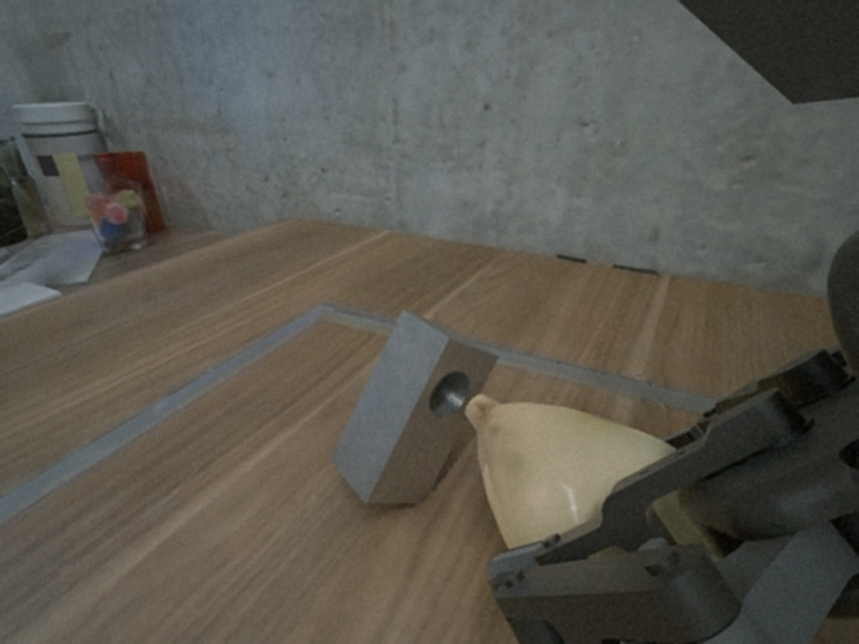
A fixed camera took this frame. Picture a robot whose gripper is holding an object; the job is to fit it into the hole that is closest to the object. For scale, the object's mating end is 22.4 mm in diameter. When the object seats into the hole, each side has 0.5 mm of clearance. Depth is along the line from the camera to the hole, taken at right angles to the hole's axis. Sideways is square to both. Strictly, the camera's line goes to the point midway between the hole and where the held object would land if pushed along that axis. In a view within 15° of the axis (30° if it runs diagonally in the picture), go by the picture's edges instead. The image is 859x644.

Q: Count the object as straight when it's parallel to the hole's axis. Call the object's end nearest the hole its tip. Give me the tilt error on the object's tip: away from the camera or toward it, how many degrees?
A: Toward the camera, 6°
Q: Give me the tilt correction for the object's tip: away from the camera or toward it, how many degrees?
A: Away from the camera, 6°
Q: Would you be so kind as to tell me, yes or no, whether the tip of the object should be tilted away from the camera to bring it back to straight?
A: Yes
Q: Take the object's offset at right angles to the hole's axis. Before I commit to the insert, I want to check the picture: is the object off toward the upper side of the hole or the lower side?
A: It's off toward the upper side in the picture.
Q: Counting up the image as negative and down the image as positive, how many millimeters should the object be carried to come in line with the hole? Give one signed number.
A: +3.0 mm
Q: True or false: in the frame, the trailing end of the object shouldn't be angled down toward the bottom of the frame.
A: True
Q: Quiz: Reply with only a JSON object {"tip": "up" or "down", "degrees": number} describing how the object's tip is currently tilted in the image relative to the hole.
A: {"tip": "up", "degrees": 5}
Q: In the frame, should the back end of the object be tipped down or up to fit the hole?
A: up
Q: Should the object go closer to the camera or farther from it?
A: Closer
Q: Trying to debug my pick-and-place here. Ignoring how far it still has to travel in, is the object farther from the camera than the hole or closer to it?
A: Farther
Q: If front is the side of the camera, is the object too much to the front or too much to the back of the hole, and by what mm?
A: Too much to the back, 2.5 mm.
